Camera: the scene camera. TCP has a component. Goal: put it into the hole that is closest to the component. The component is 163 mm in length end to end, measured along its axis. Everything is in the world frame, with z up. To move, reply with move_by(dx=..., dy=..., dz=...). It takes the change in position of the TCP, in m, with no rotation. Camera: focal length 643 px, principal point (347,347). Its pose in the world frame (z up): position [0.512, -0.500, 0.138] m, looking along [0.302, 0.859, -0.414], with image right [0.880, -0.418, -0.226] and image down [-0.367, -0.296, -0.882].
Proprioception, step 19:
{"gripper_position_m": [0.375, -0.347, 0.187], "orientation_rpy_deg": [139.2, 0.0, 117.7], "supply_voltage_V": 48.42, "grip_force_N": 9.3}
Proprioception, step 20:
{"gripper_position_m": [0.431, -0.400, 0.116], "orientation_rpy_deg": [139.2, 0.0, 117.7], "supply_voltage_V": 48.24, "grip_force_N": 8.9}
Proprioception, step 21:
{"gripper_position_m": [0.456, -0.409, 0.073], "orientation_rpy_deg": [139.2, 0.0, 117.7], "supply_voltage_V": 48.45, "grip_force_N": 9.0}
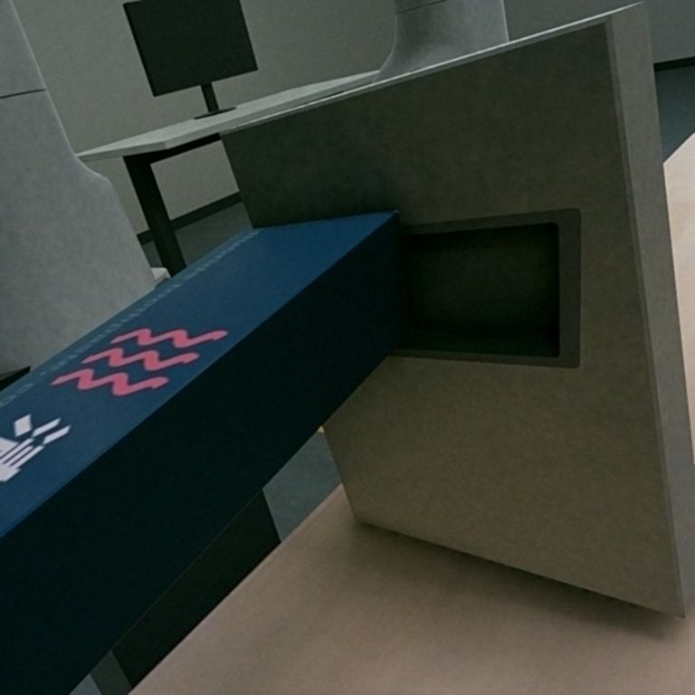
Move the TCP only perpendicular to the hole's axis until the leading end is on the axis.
move_by(dx=0.014, dy=-0.029, dz=-0.005)
